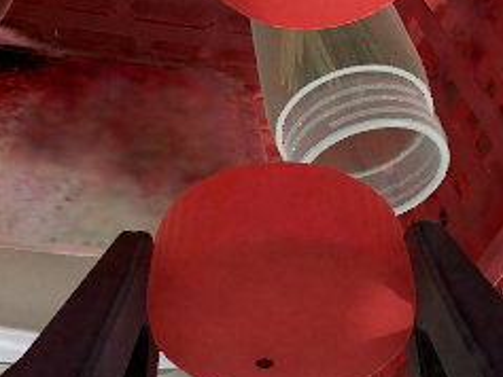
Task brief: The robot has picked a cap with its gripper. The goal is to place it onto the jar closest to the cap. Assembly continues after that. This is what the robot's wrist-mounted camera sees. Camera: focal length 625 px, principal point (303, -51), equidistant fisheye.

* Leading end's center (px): (279, 258)
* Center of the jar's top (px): (372, 179)
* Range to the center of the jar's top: 13.5 cm

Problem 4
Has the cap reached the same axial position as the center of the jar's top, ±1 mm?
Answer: No
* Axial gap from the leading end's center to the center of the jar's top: 23.0 mm
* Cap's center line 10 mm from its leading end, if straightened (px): (288, 307)
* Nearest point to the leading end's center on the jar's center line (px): (401, 268)
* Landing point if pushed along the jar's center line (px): (264, 161)

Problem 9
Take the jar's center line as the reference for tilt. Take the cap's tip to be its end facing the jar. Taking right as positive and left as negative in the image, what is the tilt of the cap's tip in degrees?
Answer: 4°

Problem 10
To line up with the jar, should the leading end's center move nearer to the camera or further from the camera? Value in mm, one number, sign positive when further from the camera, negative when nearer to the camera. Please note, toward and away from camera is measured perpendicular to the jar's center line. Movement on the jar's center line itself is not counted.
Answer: 13.7

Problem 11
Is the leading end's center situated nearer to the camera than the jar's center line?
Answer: Yes

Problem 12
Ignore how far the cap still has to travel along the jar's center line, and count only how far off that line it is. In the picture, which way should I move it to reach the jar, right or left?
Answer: right

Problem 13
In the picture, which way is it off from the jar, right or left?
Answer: left

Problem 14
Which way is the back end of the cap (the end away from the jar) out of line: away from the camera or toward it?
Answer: Toward it

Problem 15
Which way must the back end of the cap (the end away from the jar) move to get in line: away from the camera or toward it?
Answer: Away from the camera
